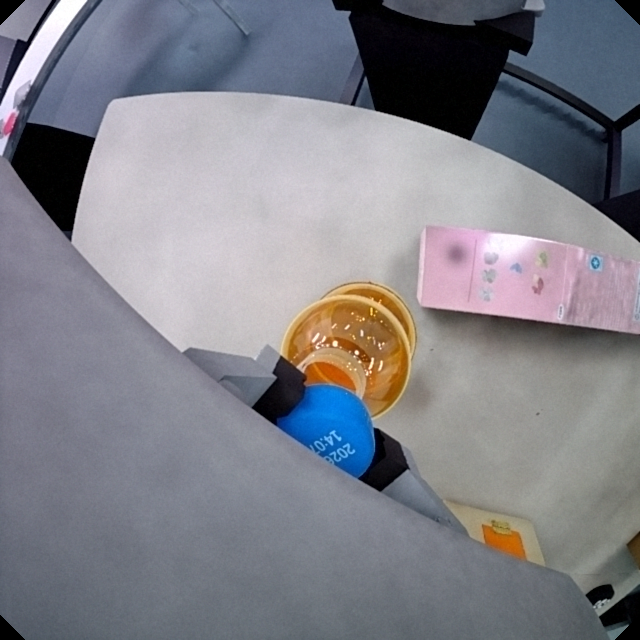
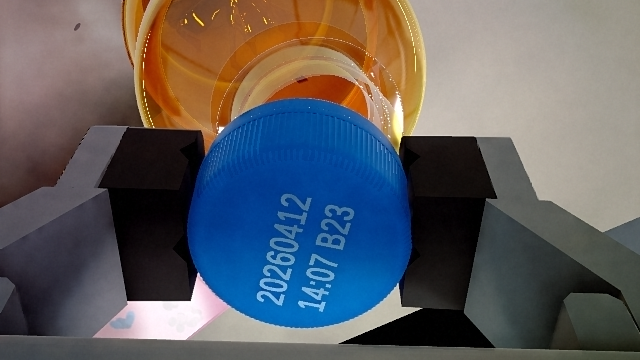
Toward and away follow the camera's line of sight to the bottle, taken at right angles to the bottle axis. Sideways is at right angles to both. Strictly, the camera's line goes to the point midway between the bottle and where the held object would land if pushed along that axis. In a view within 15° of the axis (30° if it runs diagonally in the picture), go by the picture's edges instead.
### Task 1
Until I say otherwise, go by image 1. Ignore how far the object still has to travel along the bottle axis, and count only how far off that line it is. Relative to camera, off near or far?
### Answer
Far
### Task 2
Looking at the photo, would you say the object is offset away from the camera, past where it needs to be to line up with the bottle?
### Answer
Yes
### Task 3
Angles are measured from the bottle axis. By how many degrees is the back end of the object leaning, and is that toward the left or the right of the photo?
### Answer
14.0°, toward the right.
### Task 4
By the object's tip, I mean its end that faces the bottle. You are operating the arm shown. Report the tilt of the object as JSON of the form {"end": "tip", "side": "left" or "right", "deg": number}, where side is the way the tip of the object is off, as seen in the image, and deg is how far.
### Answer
{"end": "tip", "side": "left", "deg": 14.0}
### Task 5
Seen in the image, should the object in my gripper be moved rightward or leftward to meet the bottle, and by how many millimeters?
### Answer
Leftward, 5 mm
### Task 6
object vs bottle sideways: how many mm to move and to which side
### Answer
5 mm, left
